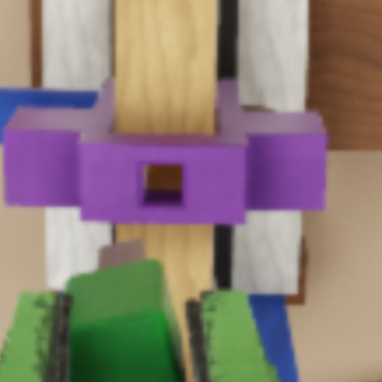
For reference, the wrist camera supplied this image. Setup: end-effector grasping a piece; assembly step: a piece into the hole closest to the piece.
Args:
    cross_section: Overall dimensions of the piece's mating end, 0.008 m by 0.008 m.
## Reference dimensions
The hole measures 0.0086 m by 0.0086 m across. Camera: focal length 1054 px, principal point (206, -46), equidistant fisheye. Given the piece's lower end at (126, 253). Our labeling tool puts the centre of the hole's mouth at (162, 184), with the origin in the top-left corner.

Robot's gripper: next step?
Swing the piece's rear end 2.6 degrees left and 3.7 degrees to the far side, pivoting on its leading end. Turn it 13.6 degrees clockwise, as seen from its rear end. Move the piece 4.9 mm right and 3.8 mm to the near side. Then push it straight in.
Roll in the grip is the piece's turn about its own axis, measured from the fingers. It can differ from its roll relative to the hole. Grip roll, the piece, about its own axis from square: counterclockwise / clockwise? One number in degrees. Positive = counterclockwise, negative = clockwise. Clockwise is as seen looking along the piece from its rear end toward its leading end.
14.1
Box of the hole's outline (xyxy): [140, 163, 184, 205]
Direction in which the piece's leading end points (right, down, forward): [-0.06, -0.04, 1.00]
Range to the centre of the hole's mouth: 22.6 cm
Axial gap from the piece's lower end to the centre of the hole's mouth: 32.4 mm
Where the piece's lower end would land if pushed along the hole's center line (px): (137, 197)
